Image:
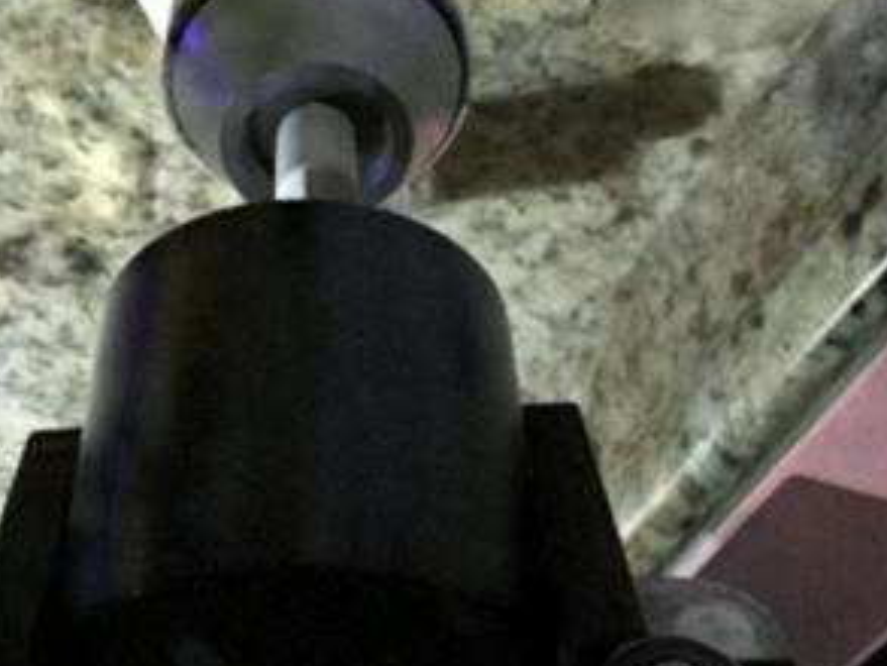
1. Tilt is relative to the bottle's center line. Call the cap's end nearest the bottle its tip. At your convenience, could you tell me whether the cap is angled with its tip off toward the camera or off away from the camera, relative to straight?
Toward

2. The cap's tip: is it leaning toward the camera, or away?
toward

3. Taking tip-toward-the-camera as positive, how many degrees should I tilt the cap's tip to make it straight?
-7 degrees

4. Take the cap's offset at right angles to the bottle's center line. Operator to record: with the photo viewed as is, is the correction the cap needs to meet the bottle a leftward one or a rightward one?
Rightward

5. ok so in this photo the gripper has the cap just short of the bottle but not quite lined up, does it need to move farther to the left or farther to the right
farther to the right

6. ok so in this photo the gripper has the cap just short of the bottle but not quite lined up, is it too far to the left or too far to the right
too far to the left
